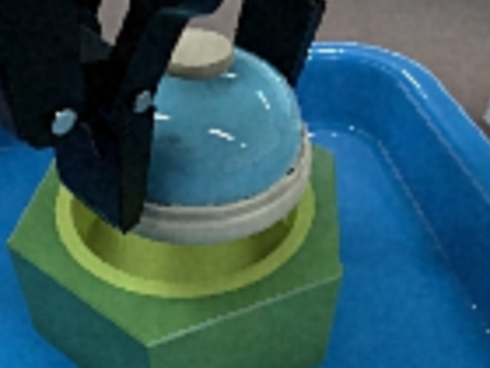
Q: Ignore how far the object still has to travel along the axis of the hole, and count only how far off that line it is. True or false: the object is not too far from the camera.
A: True
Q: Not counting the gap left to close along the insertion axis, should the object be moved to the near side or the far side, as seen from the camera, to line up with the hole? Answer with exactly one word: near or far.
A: far
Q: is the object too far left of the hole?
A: no
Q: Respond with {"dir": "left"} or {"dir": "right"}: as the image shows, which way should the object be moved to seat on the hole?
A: {"dir": "left"}
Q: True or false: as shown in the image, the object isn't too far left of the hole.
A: True
